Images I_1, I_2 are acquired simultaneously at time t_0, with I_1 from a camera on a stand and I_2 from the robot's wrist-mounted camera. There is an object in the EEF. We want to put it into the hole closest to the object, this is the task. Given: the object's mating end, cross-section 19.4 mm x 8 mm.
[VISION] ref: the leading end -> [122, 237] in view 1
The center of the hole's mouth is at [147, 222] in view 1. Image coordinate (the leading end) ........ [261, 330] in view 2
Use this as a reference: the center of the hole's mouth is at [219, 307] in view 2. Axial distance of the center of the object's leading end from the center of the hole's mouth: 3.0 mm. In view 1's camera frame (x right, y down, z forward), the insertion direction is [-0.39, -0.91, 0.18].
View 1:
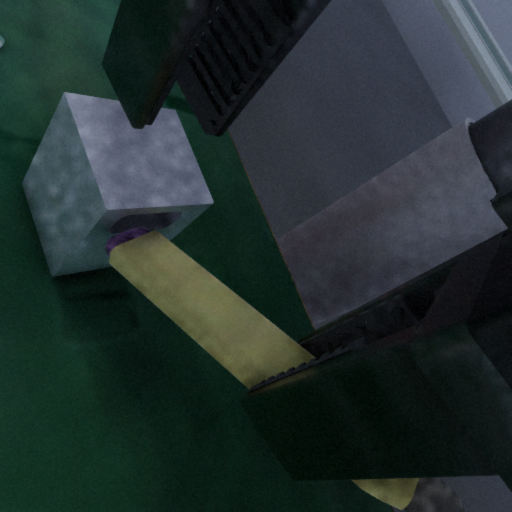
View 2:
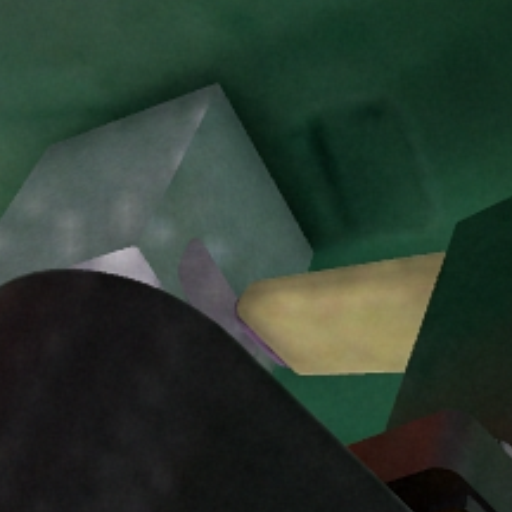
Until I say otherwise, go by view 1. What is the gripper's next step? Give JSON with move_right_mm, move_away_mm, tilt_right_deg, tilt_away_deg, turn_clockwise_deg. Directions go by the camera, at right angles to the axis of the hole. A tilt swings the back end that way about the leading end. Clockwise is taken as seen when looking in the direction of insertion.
{"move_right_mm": 9.1, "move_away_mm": 2.2, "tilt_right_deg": -25, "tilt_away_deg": 19, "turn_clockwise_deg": 5}

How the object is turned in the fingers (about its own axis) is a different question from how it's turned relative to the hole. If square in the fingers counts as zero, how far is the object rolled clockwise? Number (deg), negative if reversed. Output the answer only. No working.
0
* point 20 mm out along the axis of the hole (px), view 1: [167, 275]
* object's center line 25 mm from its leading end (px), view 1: [175, 281]
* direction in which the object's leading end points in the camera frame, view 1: [-0.76, -0.57, 0.32]
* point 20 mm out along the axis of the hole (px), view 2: [321, 278]
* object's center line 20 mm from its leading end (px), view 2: [328, 324]
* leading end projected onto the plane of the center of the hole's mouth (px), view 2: [246, 334]
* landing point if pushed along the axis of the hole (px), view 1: [119, 228]
